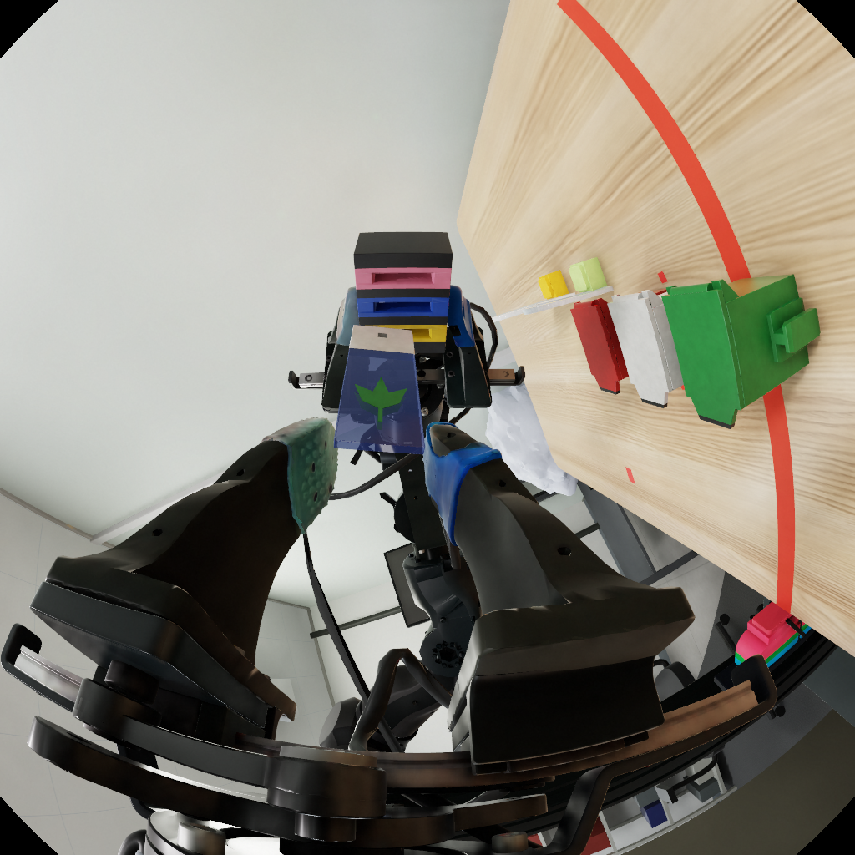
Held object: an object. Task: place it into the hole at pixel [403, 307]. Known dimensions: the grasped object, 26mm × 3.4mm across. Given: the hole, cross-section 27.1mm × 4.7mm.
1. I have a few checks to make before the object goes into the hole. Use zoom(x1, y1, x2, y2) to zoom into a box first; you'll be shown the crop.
zoom(270, 250, 560, 540)
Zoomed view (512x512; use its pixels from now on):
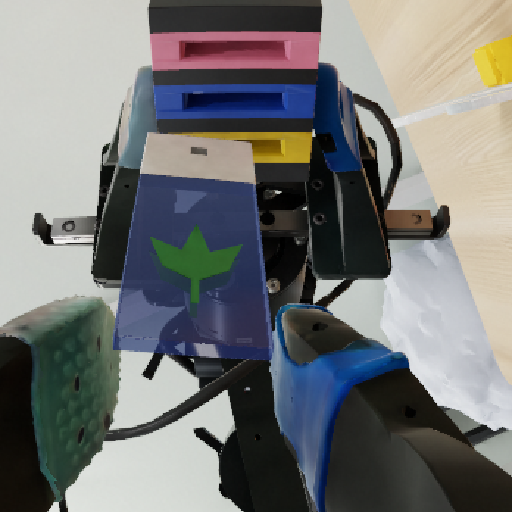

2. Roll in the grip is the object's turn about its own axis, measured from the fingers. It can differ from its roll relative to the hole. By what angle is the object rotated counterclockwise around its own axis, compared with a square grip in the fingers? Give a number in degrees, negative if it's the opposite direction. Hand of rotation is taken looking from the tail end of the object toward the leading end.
-8

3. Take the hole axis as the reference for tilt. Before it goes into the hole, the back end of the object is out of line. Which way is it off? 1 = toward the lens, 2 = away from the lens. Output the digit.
1

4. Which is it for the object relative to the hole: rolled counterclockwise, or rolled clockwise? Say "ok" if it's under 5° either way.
clockwise

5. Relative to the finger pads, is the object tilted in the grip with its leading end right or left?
left

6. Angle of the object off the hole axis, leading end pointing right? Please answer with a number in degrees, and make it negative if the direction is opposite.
-1
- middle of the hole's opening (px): (235, 101)
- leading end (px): (198, 142)
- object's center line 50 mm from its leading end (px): (195, 256)
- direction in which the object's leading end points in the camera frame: [-0.08, -0.64, 0.77]
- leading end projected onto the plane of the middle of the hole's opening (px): (202, 99)
